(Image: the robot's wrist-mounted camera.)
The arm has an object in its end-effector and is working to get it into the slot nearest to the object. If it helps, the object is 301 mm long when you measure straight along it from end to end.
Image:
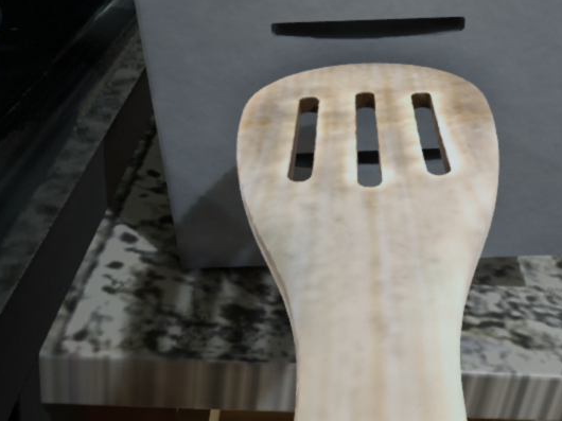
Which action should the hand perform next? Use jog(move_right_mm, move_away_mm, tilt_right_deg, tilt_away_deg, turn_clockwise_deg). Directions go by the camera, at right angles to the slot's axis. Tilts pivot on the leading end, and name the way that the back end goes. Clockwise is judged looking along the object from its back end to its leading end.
jog(1.4, -6.6, -1, 1, 0)
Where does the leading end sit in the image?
(363, 68)
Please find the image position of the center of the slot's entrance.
(368, 31)
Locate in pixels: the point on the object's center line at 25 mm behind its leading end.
(365, 100)
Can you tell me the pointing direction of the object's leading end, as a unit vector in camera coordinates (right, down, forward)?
[-0.03, -0.38, 0.92]
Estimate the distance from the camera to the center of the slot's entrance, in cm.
20.7 cm
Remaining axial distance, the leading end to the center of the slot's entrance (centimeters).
1.4 cm
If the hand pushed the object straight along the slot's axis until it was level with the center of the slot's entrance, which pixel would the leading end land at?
(363, 52)
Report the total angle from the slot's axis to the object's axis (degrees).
2
